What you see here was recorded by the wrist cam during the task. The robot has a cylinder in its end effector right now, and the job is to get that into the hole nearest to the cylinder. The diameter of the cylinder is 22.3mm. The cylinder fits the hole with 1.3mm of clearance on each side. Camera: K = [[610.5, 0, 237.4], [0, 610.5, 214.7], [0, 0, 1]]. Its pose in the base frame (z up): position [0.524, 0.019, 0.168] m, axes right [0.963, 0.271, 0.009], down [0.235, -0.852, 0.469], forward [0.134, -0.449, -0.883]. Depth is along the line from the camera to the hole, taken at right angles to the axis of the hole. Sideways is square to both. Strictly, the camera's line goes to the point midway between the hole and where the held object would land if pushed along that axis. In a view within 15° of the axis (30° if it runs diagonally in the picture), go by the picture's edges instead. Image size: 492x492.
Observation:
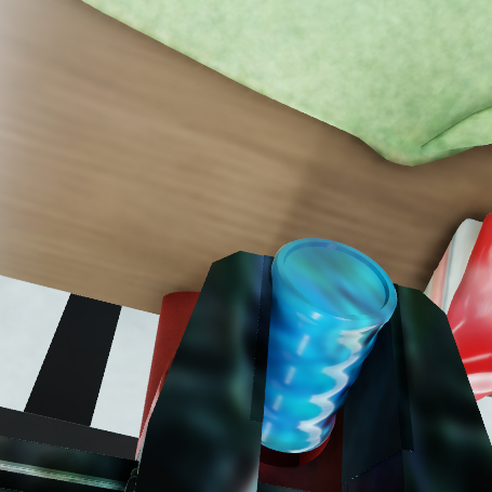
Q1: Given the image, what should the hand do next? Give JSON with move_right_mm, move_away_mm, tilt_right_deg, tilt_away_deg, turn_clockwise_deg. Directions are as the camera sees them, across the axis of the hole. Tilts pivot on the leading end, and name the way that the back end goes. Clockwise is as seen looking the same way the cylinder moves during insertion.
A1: {"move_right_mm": -0.4, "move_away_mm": 1.9, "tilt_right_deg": 7, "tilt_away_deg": -9, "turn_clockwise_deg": 0}

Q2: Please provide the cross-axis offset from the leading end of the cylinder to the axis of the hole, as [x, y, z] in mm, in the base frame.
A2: [0.6, 0.5, -1.8]

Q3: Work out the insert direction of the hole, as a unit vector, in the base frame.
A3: [0.00, -0.96, -0.29]

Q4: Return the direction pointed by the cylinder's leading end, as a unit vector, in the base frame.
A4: [0.03, -0.99, -0.10]

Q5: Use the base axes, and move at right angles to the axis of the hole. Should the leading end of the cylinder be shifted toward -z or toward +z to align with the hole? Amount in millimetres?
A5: 1.8 mm -z
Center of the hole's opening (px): (276, 408)
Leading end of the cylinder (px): (280, 406)
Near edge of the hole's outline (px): (246, 453)
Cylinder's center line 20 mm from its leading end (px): (309, 337)
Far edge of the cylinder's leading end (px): (302, 374)
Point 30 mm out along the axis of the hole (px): (328, 329)
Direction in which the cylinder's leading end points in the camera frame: [-0.24, 0.81, 0.54]
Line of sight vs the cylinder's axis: 43°
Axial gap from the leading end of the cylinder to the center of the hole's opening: 4.4 mm
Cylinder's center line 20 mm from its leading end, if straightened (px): (314, 354)
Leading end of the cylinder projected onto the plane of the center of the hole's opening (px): (273, 415)
